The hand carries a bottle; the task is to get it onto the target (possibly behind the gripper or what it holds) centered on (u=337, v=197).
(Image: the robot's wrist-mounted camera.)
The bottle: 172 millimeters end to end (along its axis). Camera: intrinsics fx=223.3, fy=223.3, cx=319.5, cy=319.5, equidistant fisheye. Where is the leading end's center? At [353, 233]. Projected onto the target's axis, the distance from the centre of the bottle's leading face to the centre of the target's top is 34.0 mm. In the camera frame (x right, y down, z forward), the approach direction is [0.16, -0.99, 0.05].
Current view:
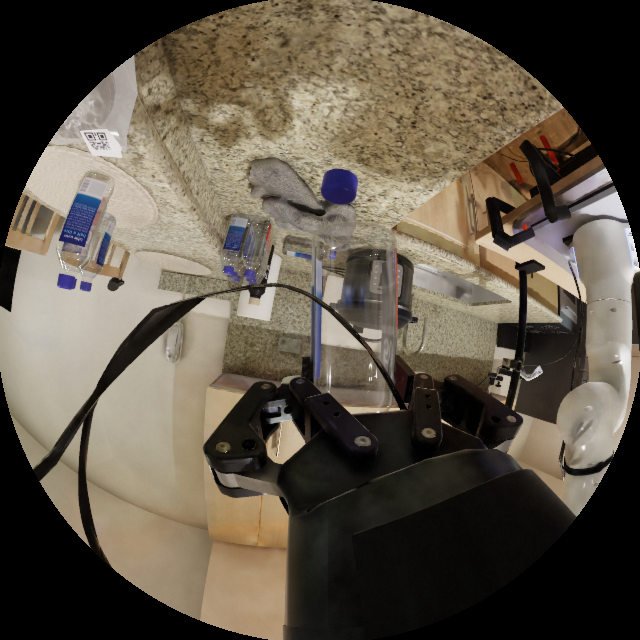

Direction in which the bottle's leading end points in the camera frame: [0.01, -1.00, -0.02]
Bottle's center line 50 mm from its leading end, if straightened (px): [344, 295]
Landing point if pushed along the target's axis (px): [357, 198]
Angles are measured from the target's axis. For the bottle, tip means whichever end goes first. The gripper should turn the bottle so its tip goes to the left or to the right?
So the tip goes to the right.
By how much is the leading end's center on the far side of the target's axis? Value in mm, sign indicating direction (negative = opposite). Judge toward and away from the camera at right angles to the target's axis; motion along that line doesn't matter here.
-2.6
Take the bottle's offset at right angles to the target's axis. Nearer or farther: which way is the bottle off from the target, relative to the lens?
Nearer
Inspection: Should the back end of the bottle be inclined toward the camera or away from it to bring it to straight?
The back end should be inclined 4° toward the camera.
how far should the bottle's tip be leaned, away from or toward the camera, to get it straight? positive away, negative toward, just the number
+4°
